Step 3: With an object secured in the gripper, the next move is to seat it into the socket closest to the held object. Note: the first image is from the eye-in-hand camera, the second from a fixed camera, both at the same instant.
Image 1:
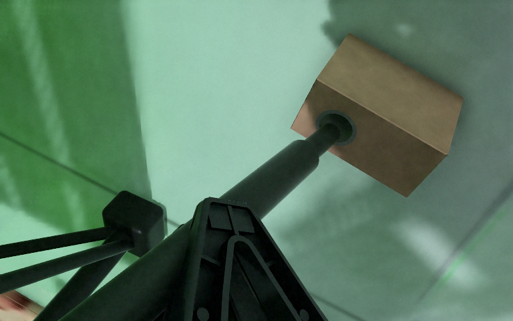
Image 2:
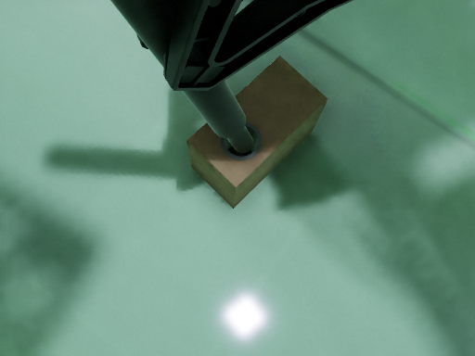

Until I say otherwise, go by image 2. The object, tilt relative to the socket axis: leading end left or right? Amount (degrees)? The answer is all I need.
right, 15°
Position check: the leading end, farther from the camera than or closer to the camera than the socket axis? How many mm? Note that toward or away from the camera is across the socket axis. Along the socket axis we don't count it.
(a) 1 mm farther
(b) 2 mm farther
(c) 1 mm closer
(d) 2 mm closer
d
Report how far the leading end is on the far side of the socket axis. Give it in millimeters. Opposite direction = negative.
-2
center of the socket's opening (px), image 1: (335, 128)
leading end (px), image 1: (330, 132)
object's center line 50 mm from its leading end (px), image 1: (260, 191)
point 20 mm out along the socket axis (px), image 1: (316, 161)
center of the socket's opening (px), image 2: (241, 140)
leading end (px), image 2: (243, 143)
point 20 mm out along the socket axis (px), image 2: (243, 121)
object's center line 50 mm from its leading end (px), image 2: (206, 88)
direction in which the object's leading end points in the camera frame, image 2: [0.22, 0.25, 0.94]
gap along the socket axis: 1 mm
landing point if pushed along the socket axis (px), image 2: (243, 144)
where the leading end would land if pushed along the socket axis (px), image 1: (332, 130)
